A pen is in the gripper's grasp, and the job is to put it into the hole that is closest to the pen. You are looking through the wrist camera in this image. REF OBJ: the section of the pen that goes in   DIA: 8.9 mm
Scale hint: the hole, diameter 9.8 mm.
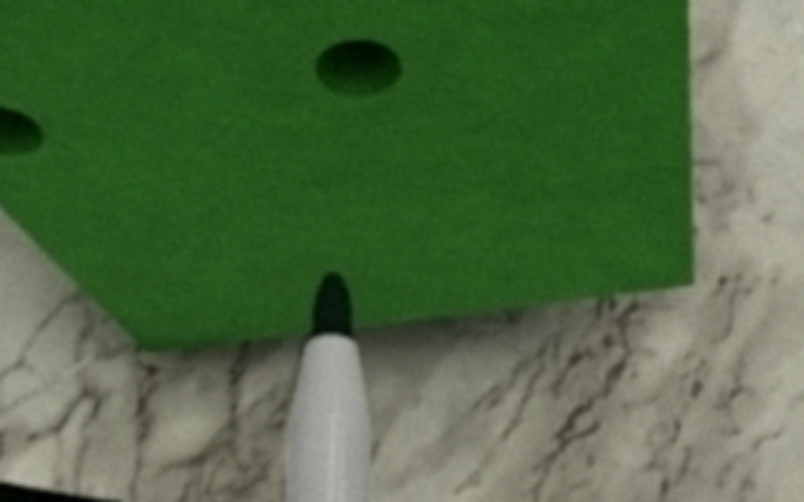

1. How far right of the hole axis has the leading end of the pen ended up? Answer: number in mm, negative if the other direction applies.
-2.7

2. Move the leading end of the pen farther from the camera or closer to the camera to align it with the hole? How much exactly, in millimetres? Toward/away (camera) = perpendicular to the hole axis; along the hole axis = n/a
Closer, 4.1 mm

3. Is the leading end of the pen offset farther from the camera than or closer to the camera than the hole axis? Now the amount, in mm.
Farther, 4.1 mm

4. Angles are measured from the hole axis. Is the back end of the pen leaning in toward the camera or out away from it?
away

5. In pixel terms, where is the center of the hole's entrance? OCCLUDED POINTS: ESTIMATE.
(358, 69)

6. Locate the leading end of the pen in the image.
(333, 271)

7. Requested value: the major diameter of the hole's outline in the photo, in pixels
87 px

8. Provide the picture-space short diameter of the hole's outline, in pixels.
57 px

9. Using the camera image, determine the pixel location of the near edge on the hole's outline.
(358, 39)

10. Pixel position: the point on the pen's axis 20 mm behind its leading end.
(329, 444)

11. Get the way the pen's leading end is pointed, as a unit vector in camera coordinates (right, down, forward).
[0.01, -0.96, 0.27]

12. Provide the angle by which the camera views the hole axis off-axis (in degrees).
52°

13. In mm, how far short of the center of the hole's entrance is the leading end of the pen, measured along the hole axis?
23.1 mm

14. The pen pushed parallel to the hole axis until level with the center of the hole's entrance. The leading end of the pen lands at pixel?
(334, 92)
